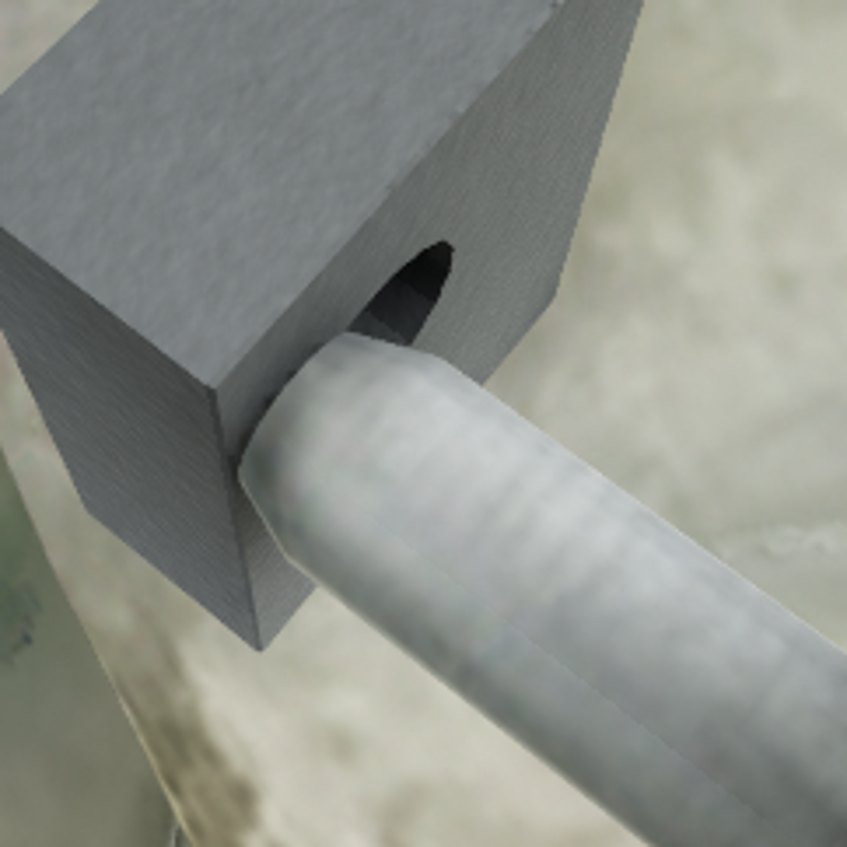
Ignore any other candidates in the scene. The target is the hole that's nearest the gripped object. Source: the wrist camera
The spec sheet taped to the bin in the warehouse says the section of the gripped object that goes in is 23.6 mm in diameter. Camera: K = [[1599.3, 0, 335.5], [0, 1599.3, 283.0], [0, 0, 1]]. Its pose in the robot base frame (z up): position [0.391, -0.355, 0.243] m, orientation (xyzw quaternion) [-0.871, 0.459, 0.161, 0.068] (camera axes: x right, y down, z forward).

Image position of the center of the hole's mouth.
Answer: (369, 354)
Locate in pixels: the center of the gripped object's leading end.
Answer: (298, 407)
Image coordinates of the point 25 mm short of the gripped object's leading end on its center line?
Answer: (509, 568)
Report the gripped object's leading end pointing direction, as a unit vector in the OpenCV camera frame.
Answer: [-0.78, -0.57, 0.27]
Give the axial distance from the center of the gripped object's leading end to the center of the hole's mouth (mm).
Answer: 1
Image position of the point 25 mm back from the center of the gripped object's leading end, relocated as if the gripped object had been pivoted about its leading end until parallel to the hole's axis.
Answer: (509, 569)
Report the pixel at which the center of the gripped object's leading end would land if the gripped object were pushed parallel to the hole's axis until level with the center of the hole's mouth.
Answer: (288, 400)
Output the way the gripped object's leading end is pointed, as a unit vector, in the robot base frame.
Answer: [0.00, 1.00, 0.00]
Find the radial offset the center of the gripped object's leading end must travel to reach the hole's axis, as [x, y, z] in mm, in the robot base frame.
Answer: [3.9, 0.0, -17.7]
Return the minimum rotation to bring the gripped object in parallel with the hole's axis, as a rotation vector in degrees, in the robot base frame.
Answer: [0, 0, 0]
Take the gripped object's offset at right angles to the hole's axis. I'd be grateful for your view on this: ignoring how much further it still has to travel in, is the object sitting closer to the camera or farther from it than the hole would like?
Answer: closer
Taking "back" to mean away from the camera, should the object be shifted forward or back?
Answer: back
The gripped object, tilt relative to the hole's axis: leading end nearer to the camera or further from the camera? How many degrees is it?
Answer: 0.1° further
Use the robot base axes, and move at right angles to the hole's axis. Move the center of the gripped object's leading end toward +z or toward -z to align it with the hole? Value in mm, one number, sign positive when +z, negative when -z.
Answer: -18
